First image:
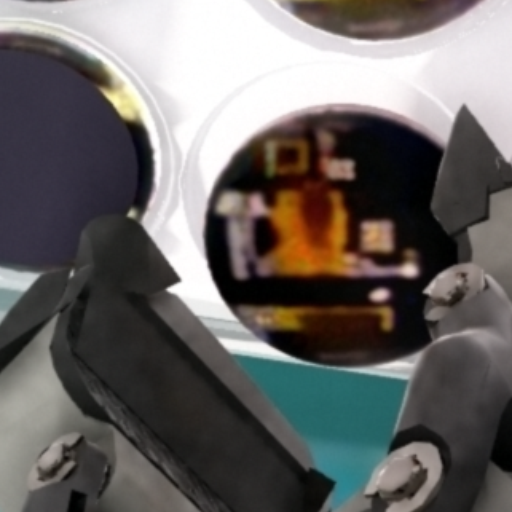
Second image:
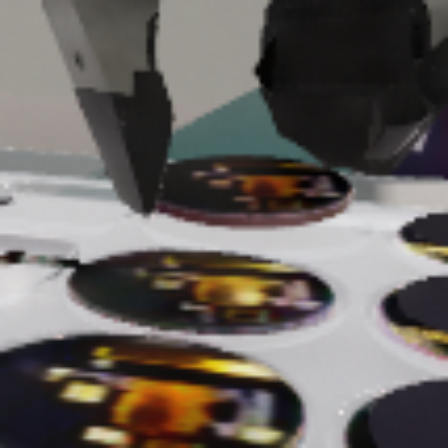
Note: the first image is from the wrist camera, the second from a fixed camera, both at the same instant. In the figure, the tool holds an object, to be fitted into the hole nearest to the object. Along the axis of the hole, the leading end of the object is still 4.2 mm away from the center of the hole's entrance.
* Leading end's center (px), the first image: [345, 235]
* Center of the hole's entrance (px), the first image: [334, 201]
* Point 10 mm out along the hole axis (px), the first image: [328, 233]
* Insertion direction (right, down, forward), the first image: [0.11, -0.40, 0.91]
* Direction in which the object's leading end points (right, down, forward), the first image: [0.09, -0.32, 0.94]
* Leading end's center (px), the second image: [244, 195]
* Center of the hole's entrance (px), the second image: [253, 219]
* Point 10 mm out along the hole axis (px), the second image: [254, 173]
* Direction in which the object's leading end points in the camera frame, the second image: [0.04, 0.99, 0.17]
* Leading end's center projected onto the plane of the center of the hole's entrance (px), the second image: [244, 214]
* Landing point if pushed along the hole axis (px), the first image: [347, 221]
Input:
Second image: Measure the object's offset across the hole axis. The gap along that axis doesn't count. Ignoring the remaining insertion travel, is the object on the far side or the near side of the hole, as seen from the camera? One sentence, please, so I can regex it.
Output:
It is on the far side.
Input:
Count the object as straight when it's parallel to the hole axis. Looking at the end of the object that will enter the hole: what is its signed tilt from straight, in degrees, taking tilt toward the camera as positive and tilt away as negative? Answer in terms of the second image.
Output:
-5°
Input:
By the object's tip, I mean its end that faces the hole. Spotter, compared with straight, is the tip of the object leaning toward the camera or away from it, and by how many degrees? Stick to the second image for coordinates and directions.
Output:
Away from the camera, 5°
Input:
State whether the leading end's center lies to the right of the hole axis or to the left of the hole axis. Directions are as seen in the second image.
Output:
Left
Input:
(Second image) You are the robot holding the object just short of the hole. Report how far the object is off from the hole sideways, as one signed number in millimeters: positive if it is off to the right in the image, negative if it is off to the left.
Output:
-2 mm
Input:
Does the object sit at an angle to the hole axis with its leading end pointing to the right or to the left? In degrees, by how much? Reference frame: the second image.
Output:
1° right
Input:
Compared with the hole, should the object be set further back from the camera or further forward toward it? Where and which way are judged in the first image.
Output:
Further forward
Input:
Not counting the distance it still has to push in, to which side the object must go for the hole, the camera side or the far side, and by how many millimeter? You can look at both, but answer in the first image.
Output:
To the camera side, 3 mm.
